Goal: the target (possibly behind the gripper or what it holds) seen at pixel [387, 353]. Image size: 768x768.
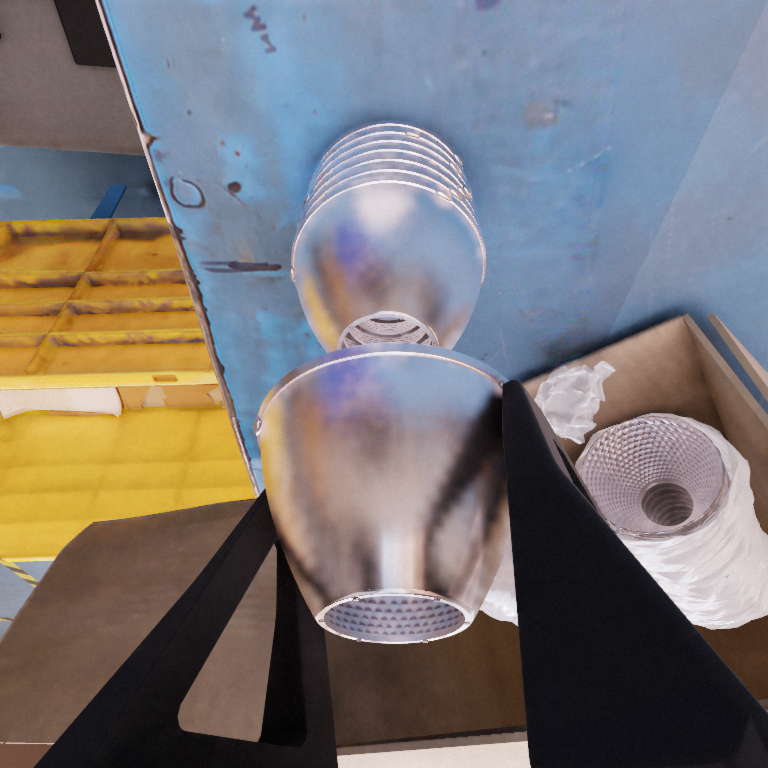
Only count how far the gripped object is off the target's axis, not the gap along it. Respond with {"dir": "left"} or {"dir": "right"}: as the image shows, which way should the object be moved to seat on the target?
{"dir": "left"}
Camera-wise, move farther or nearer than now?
Nearer
